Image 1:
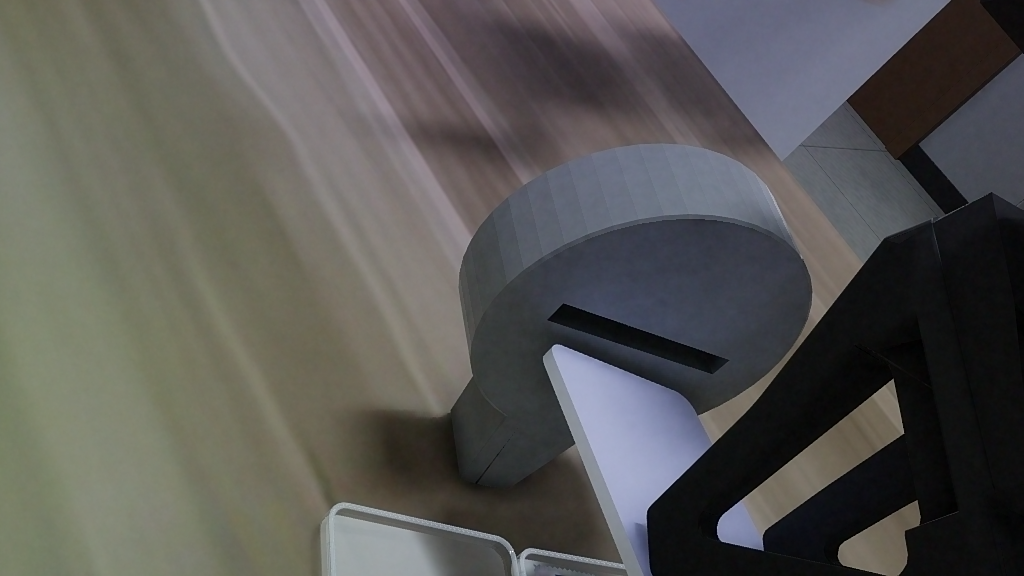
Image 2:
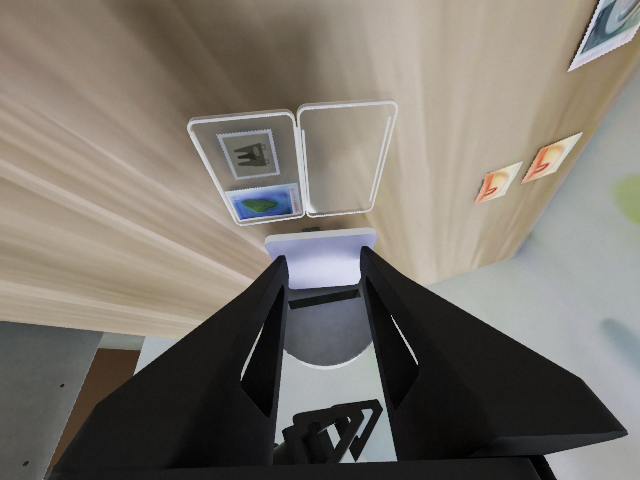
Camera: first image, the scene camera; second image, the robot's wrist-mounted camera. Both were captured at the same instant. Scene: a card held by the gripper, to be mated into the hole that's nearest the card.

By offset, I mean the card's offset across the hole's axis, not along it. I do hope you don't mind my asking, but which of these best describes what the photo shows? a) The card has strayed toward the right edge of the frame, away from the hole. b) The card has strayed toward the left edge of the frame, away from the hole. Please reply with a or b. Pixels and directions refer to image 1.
b
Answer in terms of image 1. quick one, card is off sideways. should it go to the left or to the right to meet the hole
to the right
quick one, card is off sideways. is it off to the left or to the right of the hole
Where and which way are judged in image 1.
to the left
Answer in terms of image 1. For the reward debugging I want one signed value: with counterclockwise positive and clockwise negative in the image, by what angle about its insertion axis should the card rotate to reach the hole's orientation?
6°
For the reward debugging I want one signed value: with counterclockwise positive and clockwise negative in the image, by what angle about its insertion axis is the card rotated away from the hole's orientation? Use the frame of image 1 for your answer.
-6°
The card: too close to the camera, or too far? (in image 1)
Too far
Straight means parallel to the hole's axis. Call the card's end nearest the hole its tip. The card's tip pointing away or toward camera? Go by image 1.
away
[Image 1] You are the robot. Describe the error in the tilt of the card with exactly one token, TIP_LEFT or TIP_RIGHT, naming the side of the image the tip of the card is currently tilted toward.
TIP_LEFT
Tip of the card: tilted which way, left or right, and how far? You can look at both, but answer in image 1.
7° to the left
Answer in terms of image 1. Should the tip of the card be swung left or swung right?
It should be swung right.
